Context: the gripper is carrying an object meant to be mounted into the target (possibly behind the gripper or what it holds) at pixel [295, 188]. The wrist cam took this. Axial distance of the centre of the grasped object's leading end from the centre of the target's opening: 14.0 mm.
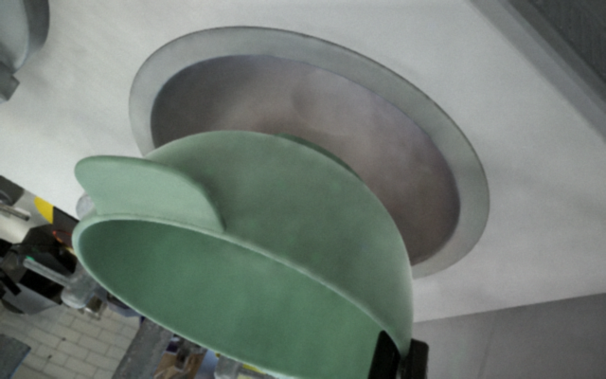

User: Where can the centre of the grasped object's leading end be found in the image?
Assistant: (288, 192)
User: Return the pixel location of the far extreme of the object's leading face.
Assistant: (272, 229)
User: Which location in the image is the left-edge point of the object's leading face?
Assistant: (205, 157)
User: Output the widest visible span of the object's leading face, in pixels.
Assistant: 177 px
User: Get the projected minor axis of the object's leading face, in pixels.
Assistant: 96 px
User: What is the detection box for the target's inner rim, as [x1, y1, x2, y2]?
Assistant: [151, 56, 458, 272]
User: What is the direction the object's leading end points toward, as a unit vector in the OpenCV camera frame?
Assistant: [0.31, -0.78, 0.55]
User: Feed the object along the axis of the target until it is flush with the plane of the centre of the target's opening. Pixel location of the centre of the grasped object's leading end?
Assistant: (299, 167)
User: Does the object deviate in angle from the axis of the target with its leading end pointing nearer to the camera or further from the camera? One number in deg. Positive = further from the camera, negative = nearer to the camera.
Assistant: -1
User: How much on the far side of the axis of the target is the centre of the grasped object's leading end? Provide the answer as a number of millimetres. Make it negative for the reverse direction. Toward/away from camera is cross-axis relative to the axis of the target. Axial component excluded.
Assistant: -16.4
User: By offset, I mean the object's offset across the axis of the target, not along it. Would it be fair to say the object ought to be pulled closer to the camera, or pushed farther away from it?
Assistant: pushed
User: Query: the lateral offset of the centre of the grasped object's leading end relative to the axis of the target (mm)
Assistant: 16.5 mm
